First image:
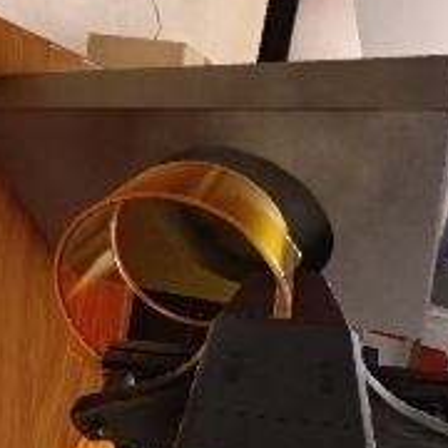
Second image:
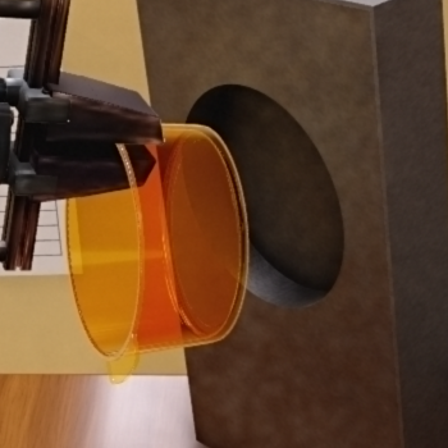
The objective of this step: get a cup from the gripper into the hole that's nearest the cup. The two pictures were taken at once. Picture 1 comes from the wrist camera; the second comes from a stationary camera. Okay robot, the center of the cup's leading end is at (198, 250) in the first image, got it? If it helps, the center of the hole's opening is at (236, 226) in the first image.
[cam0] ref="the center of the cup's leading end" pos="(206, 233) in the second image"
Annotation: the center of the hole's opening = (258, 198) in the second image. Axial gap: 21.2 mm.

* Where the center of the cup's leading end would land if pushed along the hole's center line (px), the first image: (217, 215)

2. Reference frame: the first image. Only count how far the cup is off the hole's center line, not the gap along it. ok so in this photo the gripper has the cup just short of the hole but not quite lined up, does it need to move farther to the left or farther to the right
farther to the right

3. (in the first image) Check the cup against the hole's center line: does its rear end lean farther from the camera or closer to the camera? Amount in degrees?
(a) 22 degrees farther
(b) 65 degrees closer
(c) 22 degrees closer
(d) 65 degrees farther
c
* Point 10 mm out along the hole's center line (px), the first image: (228, 242)
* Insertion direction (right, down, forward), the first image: [0.36, -0.73, 0.58]

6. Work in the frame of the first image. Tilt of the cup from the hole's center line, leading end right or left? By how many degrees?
1 degree left

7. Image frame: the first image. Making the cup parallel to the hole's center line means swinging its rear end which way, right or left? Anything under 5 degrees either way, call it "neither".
neither

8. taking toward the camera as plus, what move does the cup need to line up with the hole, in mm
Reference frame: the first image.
-1.1 mm

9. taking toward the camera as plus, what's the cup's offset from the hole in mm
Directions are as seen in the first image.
+1.1 mm
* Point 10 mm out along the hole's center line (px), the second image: (237, 207)
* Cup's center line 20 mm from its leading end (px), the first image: (184, 276)
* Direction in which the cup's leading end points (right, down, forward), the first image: [0.22, -0.49, 0.85]
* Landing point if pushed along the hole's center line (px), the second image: (249, 212)
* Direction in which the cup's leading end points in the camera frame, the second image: [0.94, -0.06, 0.35]

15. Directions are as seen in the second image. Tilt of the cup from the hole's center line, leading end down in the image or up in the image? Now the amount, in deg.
20 degrees down
